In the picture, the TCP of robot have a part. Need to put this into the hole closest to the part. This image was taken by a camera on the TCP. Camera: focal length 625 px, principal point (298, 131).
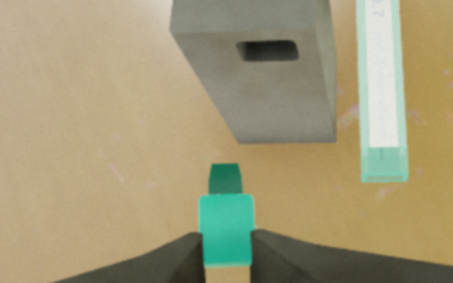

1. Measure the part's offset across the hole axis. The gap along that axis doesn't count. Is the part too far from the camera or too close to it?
Too close to the camera, by 2.6 mm.

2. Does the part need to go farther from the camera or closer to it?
Farther from the camera, by 2.6 mm.

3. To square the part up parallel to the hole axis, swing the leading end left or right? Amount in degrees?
Right, 6°

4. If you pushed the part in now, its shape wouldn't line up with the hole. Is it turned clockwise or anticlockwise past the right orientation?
It's turned clockwise past it.

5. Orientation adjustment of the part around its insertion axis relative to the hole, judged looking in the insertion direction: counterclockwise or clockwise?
counterclockwise
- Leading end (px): (224, 165)
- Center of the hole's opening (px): (267, 51)
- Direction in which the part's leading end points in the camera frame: [-0.07, -0.93, 0.37]
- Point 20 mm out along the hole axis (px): (263, 137)
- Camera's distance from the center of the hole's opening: 13.7 cm
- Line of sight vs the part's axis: 71°
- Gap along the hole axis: 27.3 mm
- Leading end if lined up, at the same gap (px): (261, 171)
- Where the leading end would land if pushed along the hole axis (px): (234, 42)
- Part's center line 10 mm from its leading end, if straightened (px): (221, 215)
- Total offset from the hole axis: 7.8 mm
